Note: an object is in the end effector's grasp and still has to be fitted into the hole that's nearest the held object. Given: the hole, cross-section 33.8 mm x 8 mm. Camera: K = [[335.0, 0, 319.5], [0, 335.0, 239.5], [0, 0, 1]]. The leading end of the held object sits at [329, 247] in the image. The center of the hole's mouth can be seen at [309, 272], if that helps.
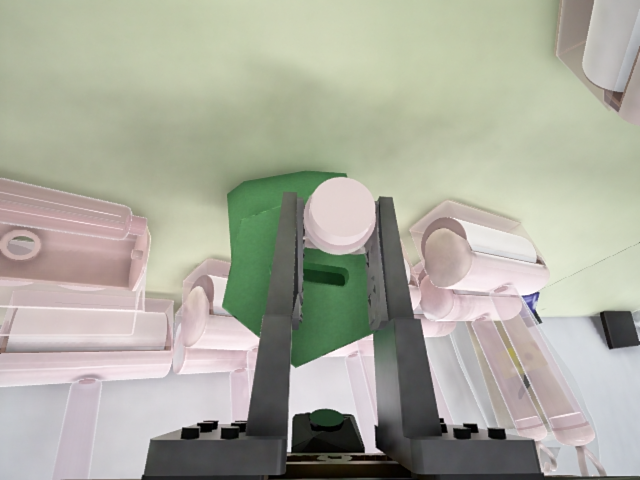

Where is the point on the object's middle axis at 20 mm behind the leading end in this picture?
[335, 229]
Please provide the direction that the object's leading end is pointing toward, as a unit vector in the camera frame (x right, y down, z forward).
[-0.07, 0.32, 0.94]
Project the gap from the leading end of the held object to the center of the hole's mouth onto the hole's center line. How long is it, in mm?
Unclear when looking along the axis: about 0 to 15 mm. A side view would settle it.
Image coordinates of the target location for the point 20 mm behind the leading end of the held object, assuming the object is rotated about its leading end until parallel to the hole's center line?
[334, 230]
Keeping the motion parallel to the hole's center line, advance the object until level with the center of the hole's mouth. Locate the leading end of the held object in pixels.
[327, 254]
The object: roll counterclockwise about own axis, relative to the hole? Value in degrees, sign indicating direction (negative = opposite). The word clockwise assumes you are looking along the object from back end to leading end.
0
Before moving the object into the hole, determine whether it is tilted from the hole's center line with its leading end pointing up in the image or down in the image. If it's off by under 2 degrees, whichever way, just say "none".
none
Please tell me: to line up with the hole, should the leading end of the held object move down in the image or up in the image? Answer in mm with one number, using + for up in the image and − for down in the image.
-7.8
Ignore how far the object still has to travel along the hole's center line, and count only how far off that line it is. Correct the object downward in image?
Yes
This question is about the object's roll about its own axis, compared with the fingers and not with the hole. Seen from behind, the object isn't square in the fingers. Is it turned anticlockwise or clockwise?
clockwise
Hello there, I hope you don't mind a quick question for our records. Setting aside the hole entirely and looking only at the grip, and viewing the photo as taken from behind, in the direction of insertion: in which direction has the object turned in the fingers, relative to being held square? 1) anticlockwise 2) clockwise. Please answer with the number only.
2
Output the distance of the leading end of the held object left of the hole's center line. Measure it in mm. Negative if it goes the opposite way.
-7.5
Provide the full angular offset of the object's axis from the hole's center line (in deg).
1
